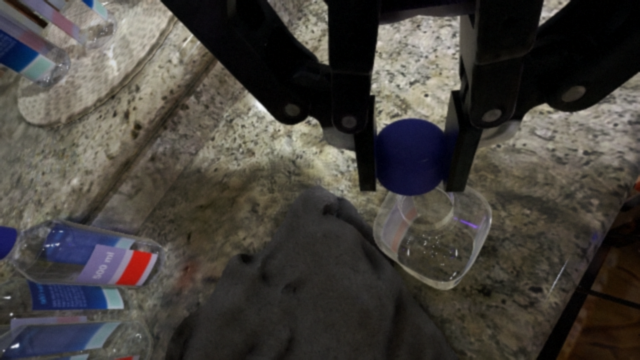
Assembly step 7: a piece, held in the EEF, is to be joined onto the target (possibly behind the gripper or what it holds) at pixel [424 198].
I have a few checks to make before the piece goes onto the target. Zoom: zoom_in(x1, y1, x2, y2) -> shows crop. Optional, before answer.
zoom_in(320, 120, 470, 270)
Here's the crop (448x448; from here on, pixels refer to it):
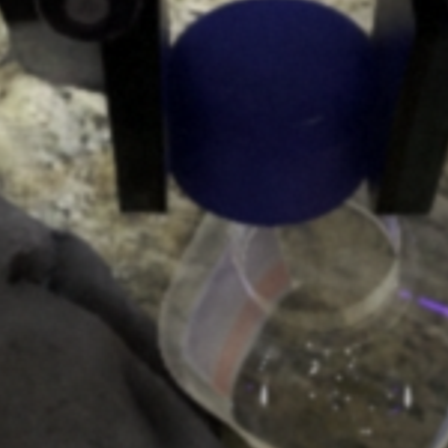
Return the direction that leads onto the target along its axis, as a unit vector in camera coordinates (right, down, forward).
[0.36, 0.36, 0.86]
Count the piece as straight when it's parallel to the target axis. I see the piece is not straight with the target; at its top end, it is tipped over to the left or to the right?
It is tipped to the right.
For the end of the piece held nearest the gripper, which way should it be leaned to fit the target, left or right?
left
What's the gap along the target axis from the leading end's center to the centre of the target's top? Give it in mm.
8.6 mm
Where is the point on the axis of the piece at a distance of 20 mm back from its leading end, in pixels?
(269, 55)
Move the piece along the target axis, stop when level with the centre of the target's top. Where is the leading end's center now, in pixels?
(270, 165)
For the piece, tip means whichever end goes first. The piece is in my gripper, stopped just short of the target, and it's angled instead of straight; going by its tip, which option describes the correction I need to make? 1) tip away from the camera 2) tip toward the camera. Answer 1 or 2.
1
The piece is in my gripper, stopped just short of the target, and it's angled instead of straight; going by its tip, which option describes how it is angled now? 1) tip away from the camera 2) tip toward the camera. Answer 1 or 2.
2
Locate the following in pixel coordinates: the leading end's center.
(265, 145)
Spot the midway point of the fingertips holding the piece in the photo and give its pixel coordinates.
(264, 166)
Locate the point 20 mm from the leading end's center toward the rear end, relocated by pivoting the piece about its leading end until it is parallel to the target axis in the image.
(251, 88)
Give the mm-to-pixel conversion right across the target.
6.7
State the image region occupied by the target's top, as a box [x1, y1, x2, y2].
[229, 160, 399, 312]
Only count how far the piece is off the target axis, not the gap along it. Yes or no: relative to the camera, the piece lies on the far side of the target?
Yes
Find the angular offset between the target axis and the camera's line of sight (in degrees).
18°
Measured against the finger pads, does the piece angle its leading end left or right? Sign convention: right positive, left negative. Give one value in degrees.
1
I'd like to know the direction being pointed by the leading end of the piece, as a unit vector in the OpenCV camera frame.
[0.21, 0.60, 0.77]
